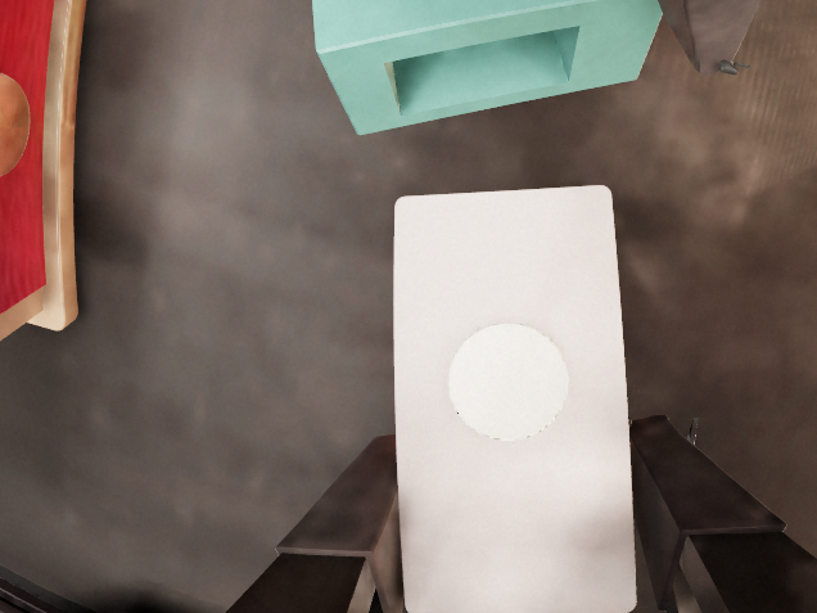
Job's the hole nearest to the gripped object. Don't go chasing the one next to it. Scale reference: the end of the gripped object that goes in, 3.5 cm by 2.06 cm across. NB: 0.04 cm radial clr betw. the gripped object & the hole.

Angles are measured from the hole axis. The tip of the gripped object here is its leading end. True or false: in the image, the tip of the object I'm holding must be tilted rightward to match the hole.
False
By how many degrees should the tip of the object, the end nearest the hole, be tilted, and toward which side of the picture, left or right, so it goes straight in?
11° to the left
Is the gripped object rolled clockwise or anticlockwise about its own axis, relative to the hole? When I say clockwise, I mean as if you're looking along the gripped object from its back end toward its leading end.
anticlockwise
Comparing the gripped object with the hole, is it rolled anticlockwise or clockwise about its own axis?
anticlockwise
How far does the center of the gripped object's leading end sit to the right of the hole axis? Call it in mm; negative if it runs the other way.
-2
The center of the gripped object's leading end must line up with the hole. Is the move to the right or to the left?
right
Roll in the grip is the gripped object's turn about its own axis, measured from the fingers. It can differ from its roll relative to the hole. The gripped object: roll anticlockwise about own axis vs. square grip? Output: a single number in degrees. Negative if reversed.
+4
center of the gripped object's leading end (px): (506, 207)
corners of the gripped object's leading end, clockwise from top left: (394, 196), (610, 183), (602, 217), (421, 226)
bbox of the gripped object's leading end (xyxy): [394, 183, 610, 226]
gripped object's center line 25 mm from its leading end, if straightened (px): (541, 347)
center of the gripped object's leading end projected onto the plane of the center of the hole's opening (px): (475, 75)
